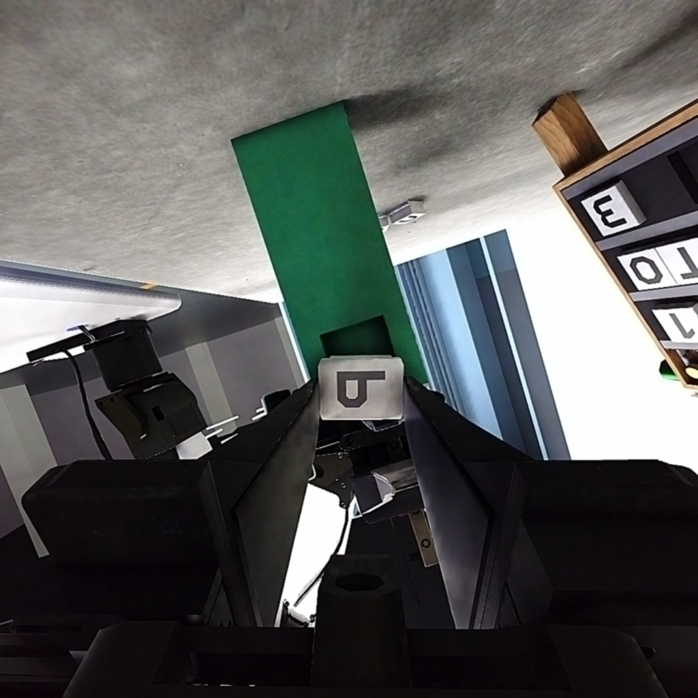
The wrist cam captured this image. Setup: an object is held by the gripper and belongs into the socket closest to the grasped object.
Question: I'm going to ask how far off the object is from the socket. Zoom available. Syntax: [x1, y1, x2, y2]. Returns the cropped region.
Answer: [240, 280, 450, 490]
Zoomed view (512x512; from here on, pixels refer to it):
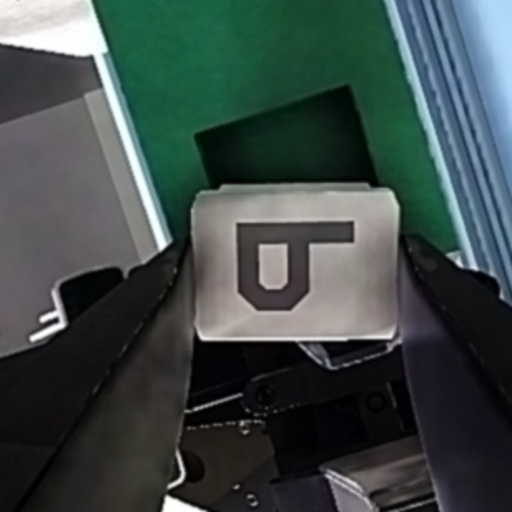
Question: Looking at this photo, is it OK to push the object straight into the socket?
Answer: Not yet. Twist the object 17° counterclockwise, as seen from its tail end. Shift the object 0.0104 m up in the image. Then slide it straight in.
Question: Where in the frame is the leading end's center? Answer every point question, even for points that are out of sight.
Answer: (295, 252)
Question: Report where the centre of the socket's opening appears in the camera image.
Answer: (295, 184)
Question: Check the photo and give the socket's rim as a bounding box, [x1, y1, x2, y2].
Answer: [192, 83, 397, 282]
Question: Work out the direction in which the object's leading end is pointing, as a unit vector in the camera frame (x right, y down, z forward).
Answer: [0.03, -0.09, 1.00]
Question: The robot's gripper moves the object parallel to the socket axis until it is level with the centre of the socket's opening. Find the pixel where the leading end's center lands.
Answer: (295, 248)
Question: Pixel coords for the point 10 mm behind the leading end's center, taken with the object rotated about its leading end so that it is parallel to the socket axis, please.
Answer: (296, 265)
